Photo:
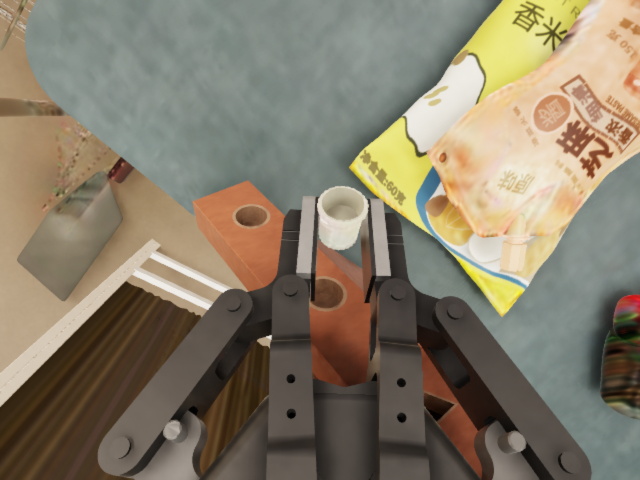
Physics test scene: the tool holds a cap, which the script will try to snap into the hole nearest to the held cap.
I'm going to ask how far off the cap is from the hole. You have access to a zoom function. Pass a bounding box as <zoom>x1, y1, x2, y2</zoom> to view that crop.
<zoom>230, 160, 440, 370</zoom>
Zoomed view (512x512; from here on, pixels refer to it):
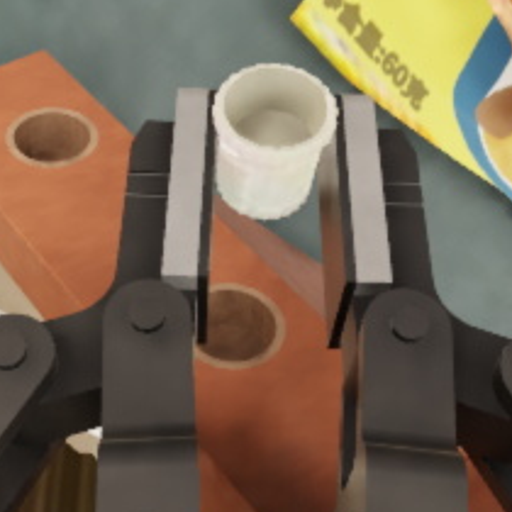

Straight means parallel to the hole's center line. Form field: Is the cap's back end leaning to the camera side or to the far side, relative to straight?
The back end leans 10° to the camera side.

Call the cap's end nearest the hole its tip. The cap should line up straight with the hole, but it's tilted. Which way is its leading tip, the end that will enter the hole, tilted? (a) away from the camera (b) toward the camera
a

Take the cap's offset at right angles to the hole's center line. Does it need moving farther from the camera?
No.

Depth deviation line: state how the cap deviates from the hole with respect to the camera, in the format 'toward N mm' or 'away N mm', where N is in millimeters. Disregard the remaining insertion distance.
away 4.2 mm
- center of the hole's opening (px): (230, 324)
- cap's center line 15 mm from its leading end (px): (268, 132)
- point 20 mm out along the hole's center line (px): (237, 257)
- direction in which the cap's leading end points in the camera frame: [-0.03, 0.58, 0.82]
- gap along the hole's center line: 34.9 mm
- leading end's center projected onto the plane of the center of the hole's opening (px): (247, 309)
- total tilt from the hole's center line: 10°
